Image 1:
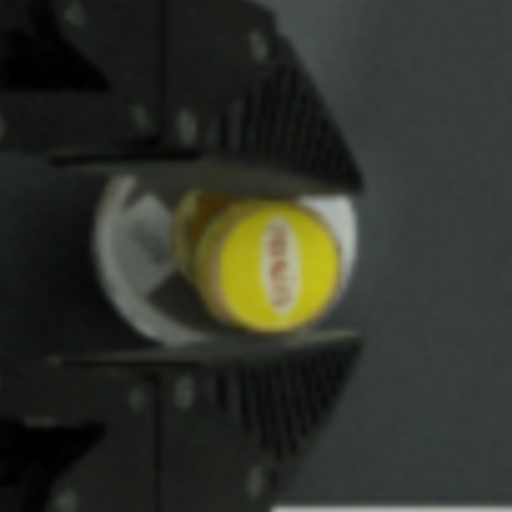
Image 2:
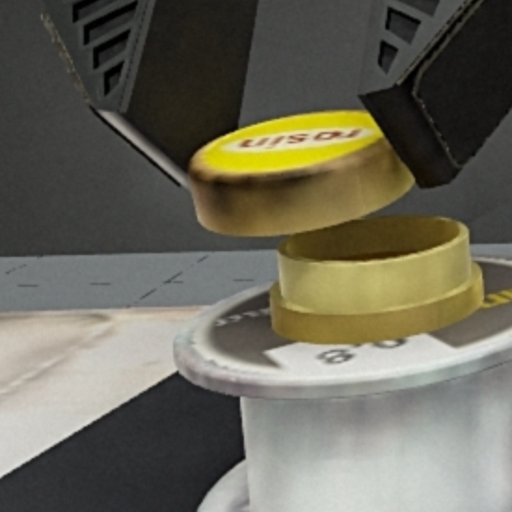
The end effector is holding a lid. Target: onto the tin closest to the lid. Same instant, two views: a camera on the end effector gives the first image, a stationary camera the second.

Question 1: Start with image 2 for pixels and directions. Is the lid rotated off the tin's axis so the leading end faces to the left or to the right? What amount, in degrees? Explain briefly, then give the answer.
Leading end at [309, 192]
10 mm back along its center line: [296, 125]
If it were straight, that would be at [303, 122]
The difference has a component of 7.5 px to the left
At about 7.5 px/mm, that's 7.5 / 7.5 = 1.0 mm
Its rear end leans asin(1.0 / 10) = 6° that way, so its leading end points to the right
Answer: 6° right

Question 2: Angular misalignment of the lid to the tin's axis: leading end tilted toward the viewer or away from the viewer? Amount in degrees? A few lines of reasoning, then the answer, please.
If it were straight, the lid would be seen about 79° from end-on
It's seen about 71° from end-on
Its rear end leans 79 - 71 = 8° toward the viewer, so its leading end points away from the viewer
Answer: 8° away
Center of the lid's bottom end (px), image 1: [265, 266]
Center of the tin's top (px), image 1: [249, 232]
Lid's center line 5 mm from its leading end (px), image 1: [274, 266]
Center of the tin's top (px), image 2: [374, 236]
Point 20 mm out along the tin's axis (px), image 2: [364, 98]
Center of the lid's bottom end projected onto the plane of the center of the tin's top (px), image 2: [313, 240]
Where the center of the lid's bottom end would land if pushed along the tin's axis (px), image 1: [259, 268]
